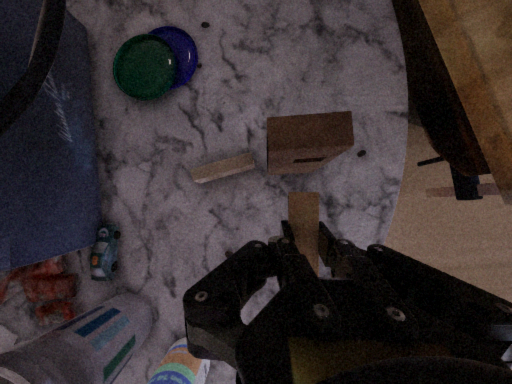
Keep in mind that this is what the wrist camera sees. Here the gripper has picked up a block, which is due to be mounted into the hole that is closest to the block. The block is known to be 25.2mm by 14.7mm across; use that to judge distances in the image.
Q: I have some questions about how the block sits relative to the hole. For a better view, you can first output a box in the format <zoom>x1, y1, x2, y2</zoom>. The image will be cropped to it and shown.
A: <zoom>220, 130, 380, 290</zoom>
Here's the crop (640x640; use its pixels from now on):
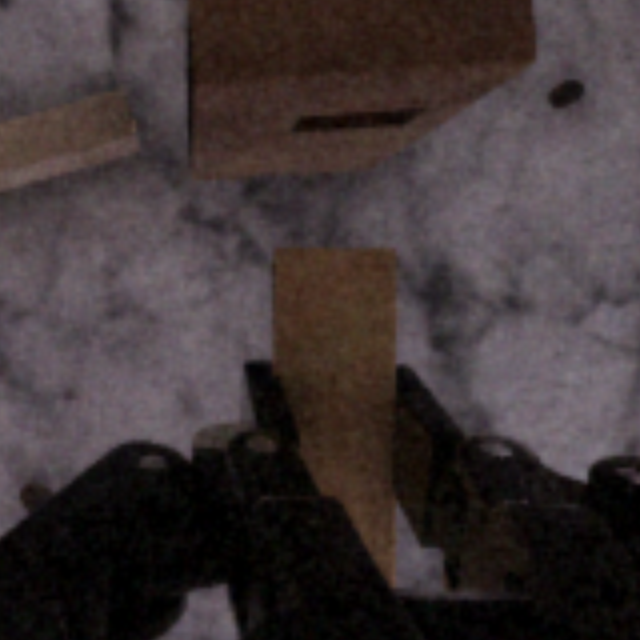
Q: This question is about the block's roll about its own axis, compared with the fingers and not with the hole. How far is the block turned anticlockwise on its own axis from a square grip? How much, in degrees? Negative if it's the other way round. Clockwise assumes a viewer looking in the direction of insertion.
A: 10
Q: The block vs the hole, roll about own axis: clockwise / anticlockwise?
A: anticlockwise
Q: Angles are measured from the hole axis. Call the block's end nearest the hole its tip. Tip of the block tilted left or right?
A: Right
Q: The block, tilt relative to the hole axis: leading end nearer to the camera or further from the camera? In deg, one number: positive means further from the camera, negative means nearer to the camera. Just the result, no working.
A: 0
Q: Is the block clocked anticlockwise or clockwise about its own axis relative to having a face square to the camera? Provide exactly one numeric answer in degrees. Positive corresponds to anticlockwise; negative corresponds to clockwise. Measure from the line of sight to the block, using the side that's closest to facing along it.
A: -3
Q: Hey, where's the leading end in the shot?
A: [332, 249]
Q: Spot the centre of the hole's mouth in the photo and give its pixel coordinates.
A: [355, 121]
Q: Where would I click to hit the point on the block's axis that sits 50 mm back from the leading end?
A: [331, 479]
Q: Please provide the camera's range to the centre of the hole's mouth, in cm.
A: 16.9 cm
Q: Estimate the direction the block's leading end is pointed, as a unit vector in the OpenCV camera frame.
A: [0.02, -1.00, 0.04]
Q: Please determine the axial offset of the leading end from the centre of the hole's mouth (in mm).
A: 28.0 mm
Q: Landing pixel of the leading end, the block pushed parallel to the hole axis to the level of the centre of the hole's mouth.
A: [323, 124]
